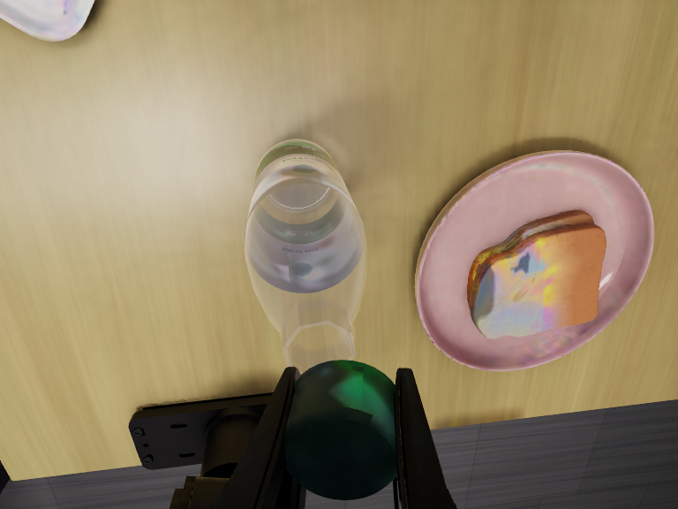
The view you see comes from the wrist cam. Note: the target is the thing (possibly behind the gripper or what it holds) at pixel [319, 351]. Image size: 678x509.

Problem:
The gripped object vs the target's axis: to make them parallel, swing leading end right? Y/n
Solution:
No
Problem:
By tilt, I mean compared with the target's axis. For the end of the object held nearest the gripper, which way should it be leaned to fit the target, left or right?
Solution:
right
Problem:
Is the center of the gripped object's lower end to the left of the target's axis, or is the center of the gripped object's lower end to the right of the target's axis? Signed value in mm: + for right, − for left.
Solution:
5.1
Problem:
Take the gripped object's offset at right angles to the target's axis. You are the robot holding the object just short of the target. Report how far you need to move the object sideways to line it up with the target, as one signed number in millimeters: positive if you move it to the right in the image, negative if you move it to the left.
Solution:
-5.1 mm
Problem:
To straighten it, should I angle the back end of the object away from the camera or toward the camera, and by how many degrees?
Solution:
Away from the camera, 4 degrees
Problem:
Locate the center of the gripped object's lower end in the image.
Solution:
[345, 406]
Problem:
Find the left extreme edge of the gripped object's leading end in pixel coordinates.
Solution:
[289, 408]
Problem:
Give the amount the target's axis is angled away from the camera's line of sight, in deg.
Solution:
39 degrees
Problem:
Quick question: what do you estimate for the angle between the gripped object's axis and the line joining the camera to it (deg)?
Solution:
43 degrees
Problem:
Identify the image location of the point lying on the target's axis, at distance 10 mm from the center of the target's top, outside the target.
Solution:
[322, 371]
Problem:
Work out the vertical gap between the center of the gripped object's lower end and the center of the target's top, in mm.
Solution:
25.5 mm
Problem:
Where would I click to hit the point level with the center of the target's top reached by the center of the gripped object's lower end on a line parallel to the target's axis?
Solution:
[334, 349]
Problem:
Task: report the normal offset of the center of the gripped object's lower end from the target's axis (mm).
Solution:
5.1 mm
